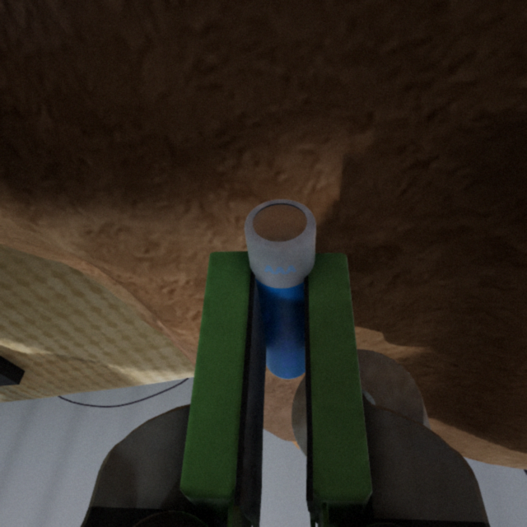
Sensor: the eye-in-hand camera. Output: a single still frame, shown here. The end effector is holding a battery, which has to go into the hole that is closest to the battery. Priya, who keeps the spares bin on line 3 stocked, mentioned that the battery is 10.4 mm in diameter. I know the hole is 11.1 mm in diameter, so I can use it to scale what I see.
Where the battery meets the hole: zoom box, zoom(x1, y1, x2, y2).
zoom(140, 217, 450, 527)
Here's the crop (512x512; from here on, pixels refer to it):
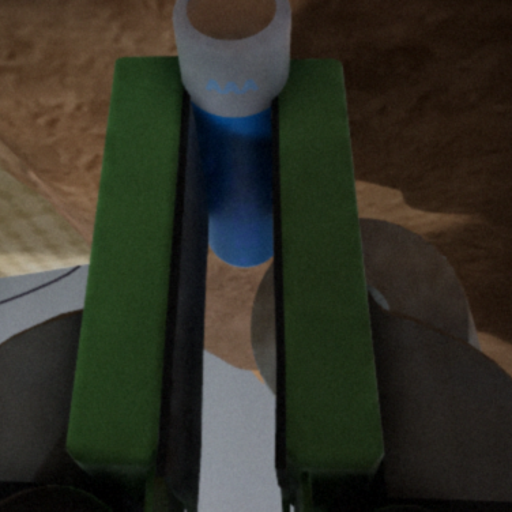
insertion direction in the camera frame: [0.38, 0.60, 0.70]
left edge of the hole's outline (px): (318, 322)
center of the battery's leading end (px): (245, 236)
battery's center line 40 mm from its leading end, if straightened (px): (104, 55)
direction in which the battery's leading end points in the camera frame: [0.07, 0.63, 0.77]

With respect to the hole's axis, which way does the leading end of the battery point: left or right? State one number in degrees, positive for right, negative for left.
-18

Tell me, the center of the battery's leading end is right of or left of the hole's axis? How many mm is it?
left, 9.3 mm

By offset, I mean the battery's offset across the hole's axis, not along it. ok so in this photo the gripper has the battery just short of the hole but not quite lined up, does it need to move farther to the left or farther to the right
farther to the right
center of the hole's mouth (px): (353, 316)
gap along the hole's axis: 22.7 mm
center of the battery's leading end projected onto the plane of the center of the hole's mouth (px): (292, 297)
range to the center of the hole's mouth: 11.1 cm
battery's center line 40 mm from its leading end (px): (232, 40)

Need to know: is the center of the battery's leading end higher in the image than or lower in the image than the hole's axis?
higher

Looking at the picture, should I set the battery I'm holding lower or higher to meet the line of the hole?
lower
